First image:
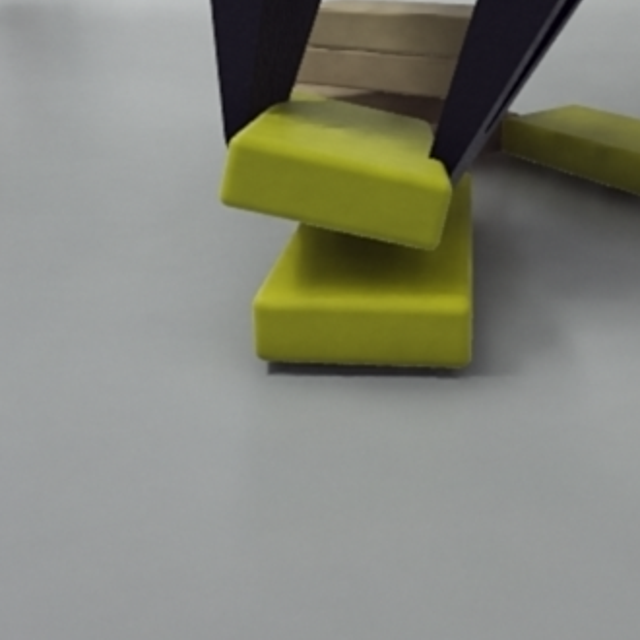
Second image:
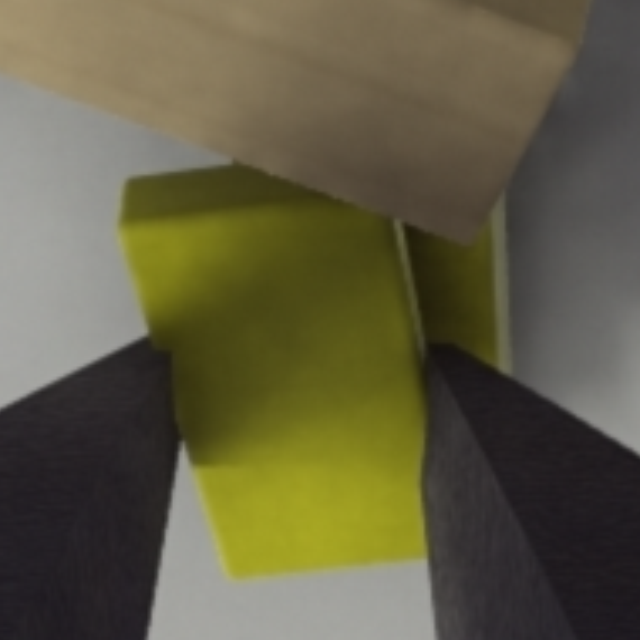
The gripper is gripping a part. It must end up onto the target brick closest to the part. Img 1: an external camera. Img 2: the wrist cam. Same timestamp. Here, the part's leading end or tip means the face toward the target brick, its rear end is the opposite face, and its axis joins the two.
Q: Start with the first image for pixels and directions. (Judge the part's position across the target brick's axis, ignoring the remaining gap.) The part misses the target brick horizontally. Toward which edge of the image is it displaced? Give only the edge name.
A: left

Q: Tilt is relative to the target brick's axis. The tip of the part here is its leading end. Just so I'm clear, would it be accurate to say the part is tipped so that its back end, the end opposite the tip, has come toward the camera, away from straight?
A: No

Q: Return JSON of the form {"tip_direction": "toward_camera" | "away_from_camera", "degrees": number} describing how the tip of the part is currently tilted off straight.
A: {"tip_direction": "toward_camera", "degrees": 5}

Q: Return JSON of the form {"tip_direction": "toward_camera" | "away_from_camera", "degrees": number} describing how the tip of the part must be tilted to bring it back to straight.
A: {"tip_direction": "away_from_camera", "degrees": 5}

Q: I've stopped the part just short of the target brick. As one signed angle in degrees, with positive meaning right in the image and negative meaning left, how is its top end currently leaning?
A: 14°

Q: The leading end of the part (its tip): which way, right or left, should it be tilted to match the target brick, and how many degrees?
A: Right, 14°

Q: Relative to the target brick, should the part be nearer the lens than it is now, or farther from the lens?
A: Nearer

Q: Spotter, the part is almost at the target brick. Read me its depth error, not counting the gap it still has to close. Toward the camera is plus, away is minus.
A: -1.4 mm

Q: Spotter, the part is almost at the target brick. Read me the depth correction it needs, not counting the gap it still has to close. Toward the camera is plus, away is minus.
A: +1.4 mm
